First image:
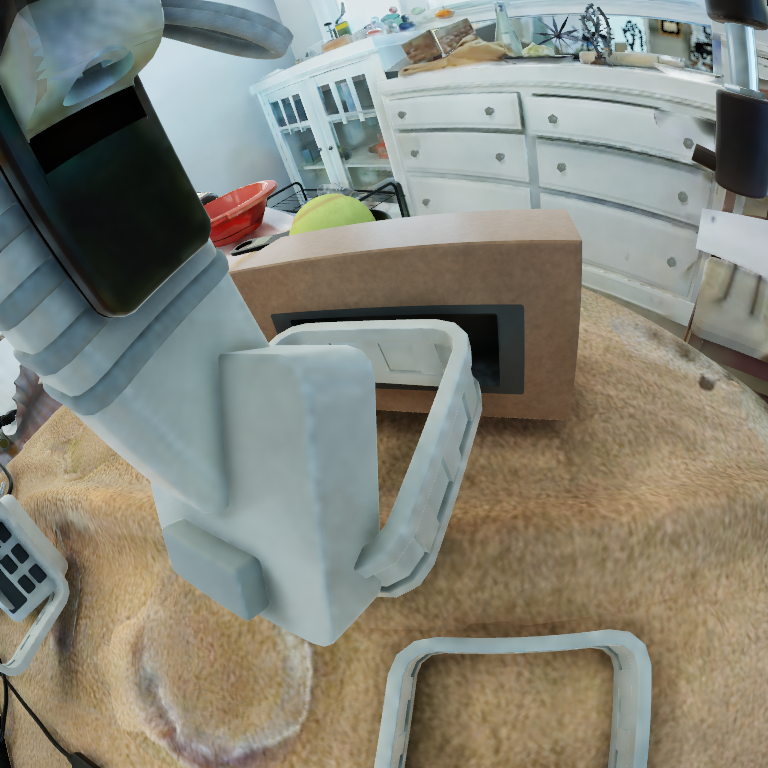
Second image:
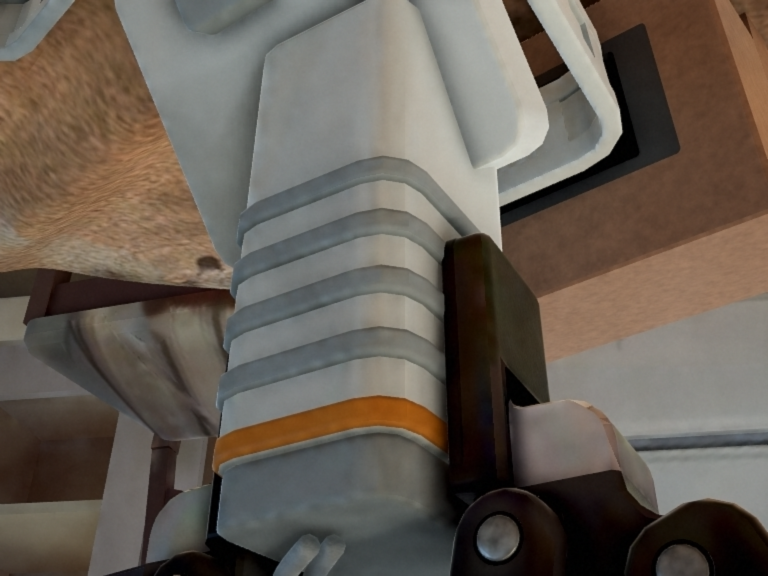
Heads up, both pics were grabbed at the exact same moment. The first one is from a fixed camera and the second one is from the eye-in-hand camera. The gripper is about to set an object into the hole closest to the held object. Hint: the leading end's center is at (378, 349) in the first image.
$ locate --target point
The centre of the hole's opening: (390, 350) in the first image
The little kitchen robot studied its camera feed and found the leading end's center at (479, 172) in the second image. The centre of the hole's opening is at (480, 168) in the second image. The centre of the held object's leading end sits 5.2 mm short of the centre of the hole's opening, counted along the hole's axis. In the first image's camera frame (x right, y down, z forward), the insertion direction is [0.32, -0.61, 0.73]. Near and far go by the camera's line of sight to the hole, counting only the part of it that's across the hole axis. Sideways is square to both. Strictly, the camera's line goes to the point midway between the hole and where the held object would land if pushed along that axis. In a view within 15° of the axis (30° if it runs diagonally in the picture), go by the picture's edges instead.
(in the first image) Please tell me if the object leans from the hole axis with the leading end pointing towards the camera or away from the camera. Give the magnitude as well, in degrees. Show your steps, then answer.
If it were straight, the object would be seen about 39° from end-on
It's seen about 51° from end-on
Its tail end leans 51 - 39 = 12° away from the camera, so its leading end points towards the camera
So: Towards, 12°

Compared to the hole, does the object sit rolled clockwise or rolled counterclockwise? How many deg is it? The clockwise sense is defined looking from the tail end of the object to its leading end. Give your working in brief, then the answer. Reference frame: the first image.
Across its leading end, its midline runs from (311, 348) to (462, 350)
Matched to the hole, that would run from (308, 344) to (463, 355)
So it's rolled about 4° counterclockwise
So: Counterclockwise, 4°

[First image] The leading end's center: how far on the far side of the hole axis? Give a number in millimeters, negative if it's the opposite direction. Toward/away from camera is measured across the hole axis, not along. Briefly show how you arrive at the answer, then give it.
The first image: leading end at (378, 349), hole at (390, 350)
The second image: leading end at (479, 172), hole at (480, 168)
Let g be the gap along the axis, d the offset away from the first image's camera, and s the offset to the right in the first image
s ≈ -4.1 mm
In the first image it looks 1.5 mm out along the axis: 0.62 g + 0.78 d + 0.02 s = 1.5
In the second image it looks 0.9 mm across the axis (down is positive): -0.96 d + 0.28 s = 0.9
Solving: g = 5.2 mm, d = -2.1 mm
So: -2.1
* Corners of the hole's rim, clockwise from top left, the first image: (289, 320), (496, 313), (500, 386), (311, 379)
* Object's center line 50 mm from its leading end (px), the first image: (313, 471)
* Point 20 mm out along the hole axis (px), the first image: (371, 384)
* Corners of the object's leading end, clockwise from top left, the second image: (371, 180), (586, 79), (609, 161), (376, 261)
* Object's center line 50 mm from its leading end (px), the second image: (368, 37)
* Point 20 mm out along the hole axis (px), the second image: (436, 137)
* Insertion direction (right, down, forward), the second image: [0.60, 0.27, 0.76]
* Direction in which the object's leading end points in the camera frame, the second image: [0.53, 0.46, 0.71]
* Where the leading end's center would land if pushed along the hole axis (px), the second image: (490, 179)
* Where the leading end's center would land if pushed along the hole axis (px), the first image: (383, 341)
